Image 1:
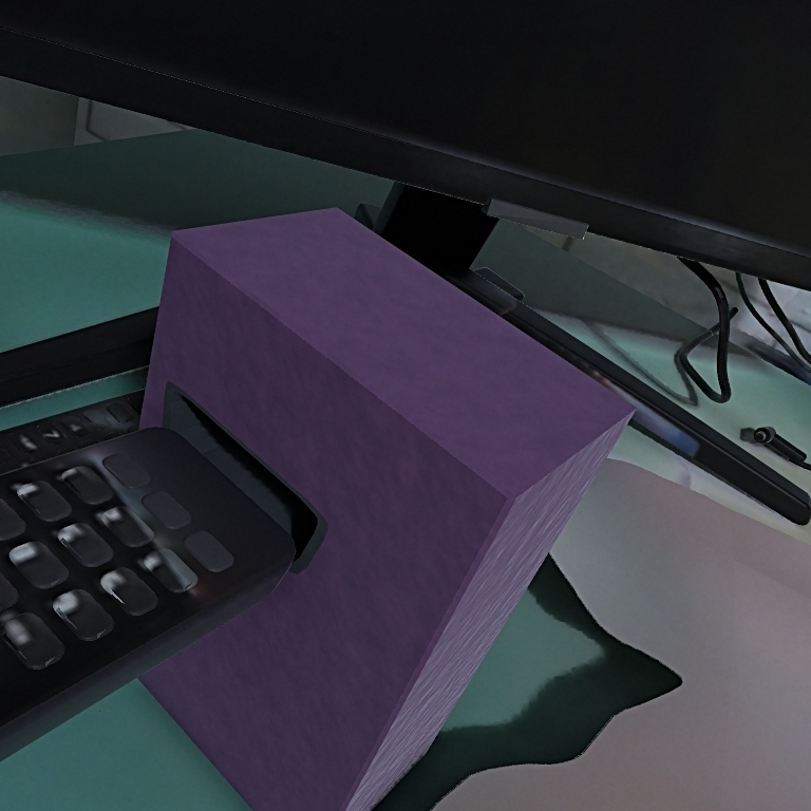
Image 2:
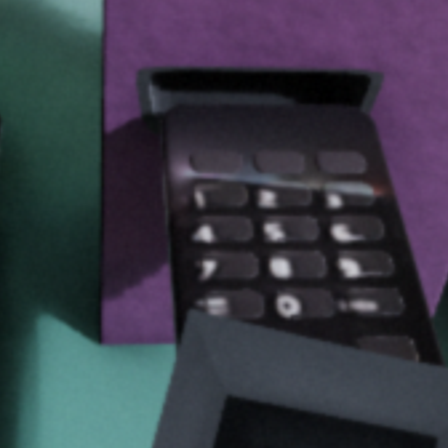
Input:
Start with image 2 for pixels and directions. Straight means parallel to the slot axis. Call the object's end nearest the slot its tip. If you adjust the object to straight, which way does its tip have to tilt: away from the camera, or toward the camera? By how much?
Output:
Toward the camera, 4 degrees
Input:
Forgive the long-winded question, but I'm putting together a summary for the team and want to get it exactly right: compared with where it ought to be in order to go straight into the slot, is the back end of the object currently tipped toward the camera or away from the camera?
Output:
Toward
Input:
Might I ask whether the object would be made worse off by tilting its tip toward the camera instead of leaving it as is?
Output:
No
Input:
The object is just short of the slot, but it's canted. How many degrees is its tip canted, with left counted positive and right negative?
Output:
+2°
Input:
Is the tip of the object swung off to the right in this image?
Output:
No.
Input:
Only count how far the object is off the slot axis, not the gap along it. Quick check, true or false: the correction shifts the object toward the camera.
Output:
True
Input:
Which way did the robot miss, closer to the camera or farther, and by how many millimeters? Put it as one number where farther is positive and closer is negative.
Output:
+6 mm
